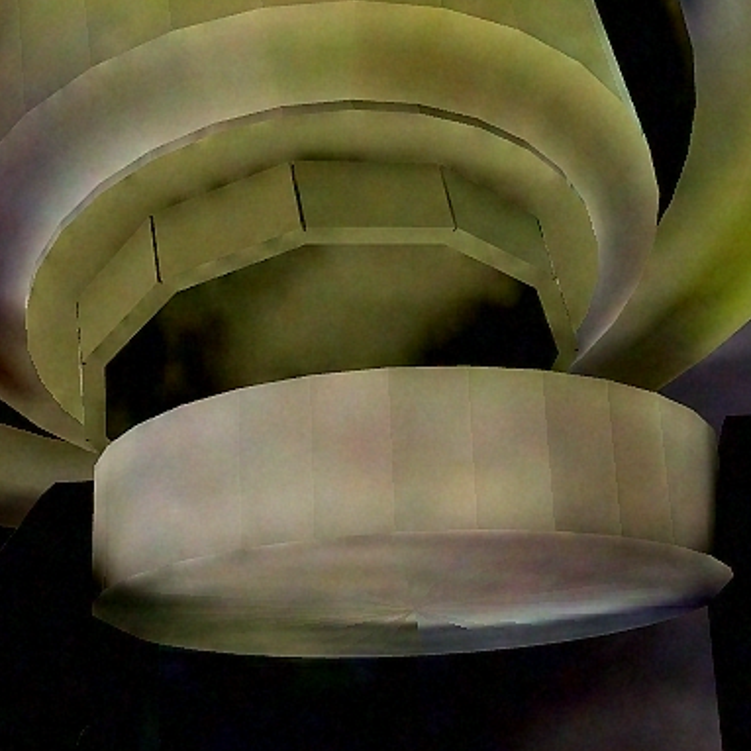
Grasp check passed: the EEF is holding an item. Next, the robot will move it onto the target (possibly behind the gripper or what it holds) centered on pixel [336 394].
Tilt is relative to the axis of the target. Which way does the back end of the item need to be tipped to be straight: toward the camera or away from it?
The back end needs to be tipped toward the camera.
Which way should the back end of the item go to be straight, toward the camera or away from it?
Toward the camera, by 11°.
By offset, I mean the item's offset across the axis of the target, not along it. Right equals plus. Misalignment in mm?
4 mm
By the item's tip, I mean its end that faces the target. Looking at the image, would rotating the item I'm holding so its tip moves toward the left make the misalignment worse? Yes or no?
No
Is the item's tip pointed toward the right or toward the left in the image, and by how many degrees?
Toward the right, 9°
